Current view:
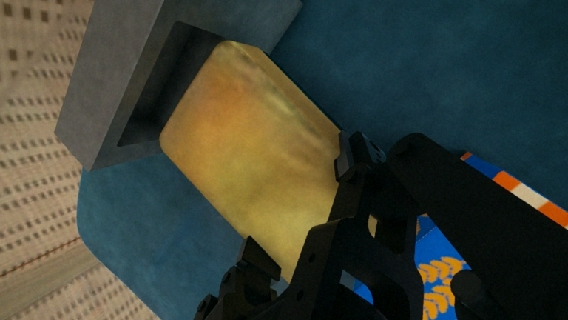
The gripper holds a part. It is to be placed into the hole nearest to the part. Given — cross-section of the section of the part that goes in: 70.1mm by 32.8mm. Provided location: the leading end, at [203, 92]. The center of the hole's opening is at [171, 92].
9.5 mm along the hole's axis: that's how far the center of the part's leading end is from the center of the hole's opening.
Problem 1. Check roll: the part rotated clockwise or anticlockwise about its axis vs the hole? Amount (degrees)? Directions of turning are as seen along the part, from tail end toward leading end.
1 deg anticlockwise
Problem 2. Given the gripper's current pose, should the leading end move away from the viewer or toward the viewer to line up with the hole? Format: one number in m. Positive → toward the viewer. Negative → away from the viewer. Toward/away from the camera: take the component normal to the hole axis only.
0.0045
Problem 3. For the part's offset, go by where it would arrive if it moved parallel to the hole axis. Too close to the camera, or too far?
Too far.
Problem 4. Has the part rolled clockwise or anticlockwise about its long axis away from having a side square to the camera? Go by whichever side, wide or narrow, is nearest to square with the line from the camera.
anticlockwise
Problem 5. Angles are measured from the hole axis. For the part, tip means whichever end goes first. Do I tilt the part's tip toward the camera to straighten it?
No.
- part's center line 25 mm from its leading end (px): [236, 126]
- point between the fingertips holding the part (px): [306, 188]
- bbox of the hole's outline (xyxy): [115, 19, 226, 148]
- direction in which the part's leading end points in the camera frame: [-0.69, -0.72, 0.04]
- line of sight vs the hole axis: 57 deg
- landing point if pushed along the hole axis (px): [192, 80]
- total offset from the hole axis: 0.0129 m
